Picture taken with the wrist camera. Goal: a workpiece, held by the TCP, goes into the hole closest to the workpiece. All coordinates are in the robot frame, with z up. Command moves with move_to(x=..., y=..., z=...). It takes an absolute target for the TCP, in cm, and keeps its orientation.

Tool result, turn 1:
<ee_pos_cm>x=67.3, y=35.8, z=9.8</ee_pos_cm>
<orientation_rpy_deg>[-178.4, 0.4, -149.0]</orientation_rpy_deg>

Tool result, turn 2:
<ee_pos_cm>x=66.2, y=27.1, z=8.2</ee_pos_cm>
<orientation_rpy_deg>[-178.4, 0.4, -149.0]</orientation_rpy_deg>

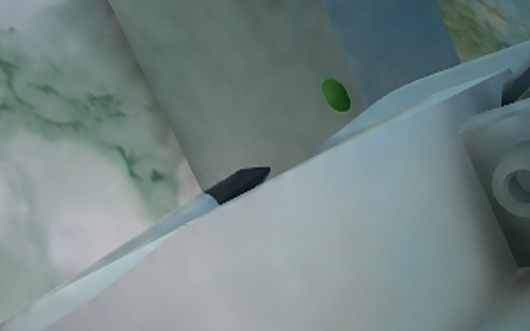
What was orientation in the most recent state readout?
[-178.4, 0.4, -149.0]
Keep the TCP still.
move_to(x=66.2, y=27.1, z=8.2)
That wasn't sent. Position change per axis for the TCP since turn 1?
x=-1.1, y=-8.7, z=-1.6
